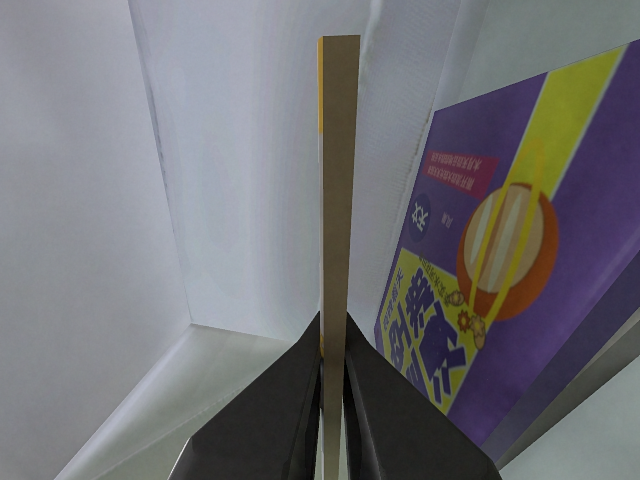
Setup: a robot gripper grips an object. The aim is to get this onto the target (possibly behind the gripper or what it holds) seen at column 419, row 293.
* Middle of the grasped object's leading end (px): (338, 286)
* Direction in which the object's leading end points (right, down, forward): [1.00, 0.02, -0.06]
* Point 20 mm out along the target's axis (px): (386, 288)
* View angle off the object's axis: 88 degrees
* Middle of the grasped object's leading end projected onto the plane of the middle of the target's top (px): (411, 298)
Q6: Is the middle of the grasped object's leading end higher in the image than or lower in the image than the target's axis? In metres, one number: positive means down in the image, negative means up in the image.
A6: 0.0033
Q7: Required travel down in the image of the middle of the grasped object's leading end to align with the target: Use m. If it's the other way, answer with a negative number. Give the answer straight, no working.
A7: -0.0033
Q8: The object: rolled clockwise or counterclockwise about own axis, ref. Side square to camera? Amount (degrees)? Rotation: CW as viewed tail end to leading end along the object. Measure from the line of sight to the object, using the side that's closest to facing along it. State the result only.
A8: 35 degrees clockwise
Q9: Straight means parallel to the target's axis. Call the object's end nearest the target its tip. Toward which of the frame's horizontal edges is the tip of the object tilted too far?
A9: Toward the top edge
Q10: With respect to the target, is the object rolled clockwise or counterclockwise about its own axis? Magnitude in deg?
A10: 1 degree counterclockwise
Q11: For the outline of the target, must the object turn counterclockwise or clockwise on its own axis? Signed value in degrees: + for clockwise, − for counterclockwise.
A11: 1
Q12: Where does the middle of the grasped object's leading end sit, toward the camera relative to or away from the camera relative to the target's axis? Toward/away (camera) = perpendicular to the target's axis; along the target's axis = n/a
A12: Away
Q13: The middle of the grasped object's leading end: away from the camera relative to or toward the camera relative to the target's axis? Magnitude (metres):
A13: 0.0125 m away
